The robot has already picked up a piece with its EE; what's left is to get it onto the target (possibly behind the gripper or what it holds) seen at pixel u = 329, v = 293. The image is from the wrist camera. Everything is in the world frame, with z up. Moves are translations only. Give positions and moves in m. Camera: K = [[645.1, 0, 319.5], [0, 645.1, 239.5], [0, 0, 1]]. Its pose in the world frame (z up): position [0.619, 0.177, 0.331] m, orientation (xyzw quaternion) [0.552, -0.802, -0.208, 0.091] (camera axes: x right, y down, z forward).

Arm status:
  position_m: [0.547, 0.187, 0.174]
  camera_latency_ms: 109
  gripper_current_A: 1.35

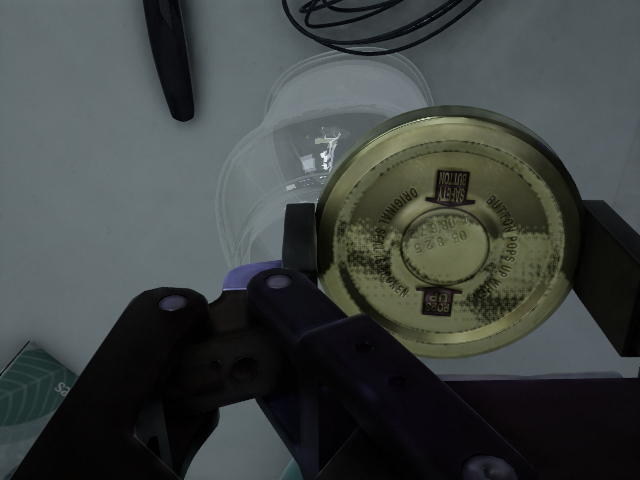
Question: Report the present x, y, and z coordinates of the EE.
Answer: [0.547, 0.187, 0.174]

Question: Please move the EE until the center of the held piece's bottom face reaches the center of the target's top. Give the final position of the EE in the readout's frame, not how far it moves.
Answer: [0.537, 0.223, 0.168]

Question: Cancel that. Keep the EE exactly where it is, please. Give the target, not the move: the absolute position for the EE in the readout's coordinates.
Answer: [0.547, 0.187, 0.174]
